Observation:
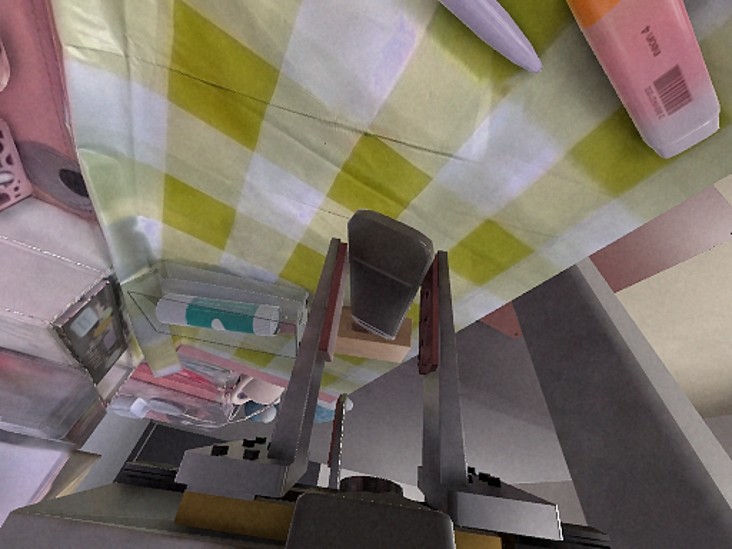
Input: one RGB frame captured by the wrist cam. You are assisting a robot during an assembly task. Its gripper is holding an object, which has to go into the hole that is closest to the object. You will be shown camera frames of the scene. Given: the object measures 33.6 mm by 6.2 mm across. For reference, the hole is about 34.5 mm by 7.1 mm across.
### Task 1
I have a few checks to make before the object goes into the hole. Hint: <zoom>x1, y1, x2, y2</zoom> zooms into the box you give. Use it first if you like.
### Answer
<zoom>280, 230, 450, 400</zoom>
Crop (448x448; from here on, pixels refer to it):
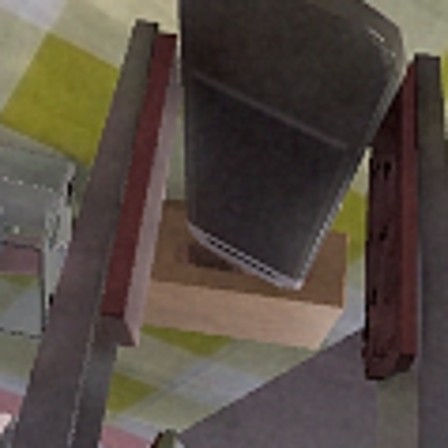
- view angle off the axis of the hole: 18.5°
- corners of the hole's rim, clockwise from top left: x=188, y=241, x=303, y=257, x=301, y=281, x=184, y=264
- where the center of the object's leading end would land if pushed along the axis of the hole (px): x=241, y=277

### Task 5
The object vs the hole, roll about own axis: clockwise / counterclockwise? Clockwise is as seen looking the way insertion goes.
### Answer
clockwise

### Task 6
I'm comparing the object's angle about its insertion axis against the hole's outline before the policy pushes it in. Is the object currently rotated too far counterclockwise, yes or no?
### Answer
No.

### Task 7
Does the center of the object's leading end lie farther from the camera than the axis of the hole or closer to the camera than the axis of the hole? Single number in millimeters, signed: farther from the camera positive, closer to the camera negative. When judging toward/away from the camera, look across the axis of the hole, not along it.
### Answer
-5

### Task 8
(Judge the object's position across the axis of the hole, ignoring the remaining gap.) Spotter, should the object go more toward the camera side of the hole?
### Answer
No
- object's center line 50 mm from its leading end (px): x=257, y=187
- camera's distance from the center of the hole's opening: 21.2 cm
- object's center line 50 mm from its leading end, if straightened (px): x=256, y=181
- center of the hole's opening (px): x=244, y=261
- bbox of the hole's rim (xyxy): [184, 241, 303, 281]
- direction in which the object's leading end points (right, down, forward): [-0.03, 0.47, 0.88]

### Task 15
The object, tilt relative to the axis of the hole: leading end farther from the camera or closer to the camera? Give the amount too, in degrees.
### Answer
farther, 1.4°

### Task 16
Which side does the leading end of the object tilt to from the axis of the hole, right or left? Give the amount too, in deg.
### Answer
left, 0.6°
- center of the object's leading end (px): x=244, y=258

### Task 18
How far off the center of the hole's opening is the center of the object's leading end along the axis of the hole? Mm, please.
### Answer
Can't tell exactly from this far: roughly 5 to 27 mm. A closer look would help.
